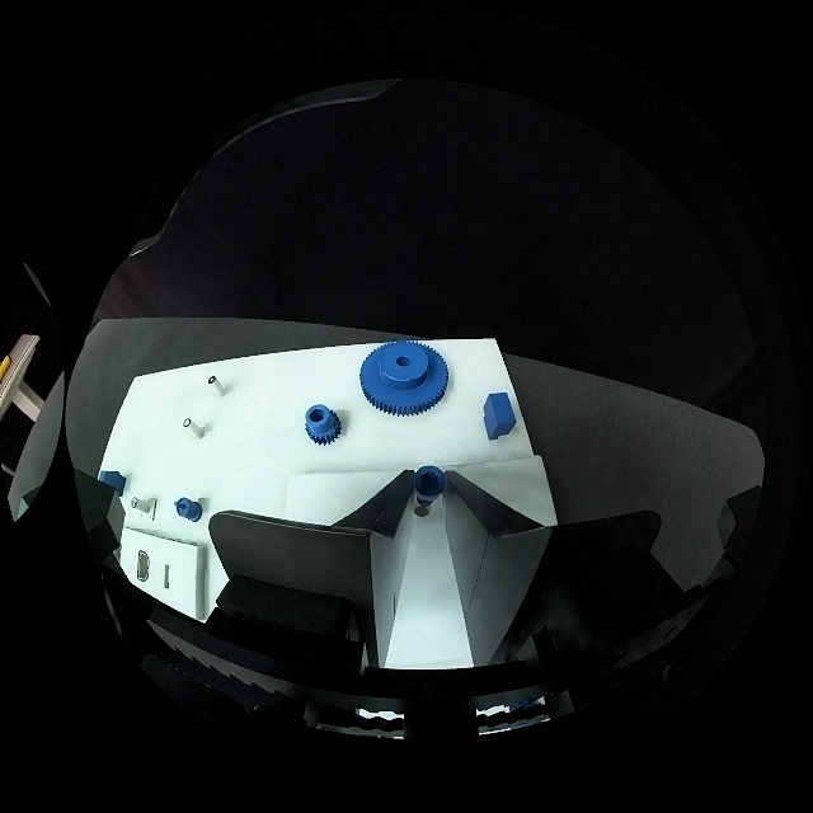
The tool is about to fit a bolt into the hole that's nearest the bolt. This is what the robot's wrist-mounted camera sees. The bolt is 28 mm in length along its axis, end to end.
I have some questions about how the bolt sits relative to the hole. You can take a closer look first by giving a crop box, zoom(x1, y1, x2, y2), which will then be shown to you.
zoom(350, 450, 480, 580)
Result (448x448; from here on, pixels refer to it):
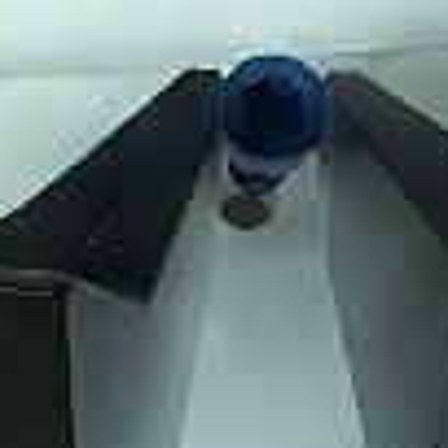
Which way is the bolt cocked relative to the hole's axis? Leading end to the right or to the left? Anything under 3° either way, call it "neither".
neither
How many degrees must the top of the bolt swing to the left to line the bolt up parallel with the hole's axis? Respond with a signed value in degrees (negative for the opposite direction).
1
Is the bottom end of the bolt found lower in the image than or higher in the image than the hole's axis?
Higher
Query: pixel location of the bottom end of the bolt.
(256, 166)
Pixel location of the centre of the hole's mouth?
(246, 200)
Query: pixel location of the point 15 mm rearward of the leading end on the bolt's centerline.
(264, 137)
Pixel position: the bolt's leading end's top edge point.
(255, 137)
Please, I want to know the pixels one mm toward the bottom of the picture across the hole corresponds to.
6.3
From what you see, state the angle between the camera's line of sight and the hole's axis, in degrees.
12°
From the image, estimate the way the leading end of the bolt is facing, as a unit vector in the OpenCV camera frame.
[-0.01, 0.54, 0.84]
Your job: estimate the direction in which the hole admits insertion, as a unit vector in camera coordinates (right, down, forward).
[0.00, 0.54, 0.84]
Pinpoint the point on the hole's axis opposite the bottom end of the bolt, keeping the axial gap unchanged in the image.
(252, 177)
